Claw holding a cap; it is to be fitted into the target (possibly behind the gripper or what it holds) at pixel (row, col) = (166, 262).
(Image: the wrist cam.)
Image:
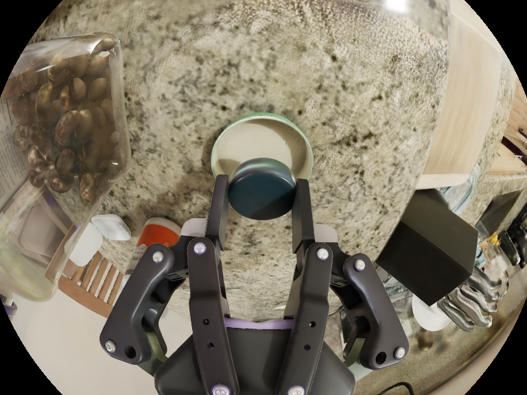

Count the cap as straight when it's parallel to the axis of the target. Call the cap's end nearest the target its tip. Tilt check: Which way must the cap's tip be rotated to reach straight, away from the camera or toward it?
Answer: The tip must be rotated 4° away from the camera.

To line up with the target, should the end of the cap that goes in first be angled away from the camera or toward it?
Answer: away

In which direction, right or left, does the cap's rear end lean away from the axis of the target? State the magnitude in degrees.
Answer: 0 degrees

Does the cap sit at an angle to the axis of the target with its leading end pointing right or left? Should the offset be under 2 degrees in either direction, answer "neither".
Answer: neither
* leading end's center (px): (262, 184)
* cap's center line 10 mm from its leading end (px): (262, 195)
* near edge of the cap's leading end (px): (261, 157)
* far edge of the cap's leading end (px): (262, 206)
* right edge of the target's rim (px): (311, 166)
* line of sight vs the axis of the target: 32 degrees
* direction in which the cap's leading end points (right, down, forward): [-0.02, -0.71, 0.70]
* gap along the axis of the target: 20.9 mm
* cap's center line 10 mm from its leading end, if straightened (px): (262, 194)
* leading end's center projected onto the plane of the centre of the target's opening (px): (262, 166)
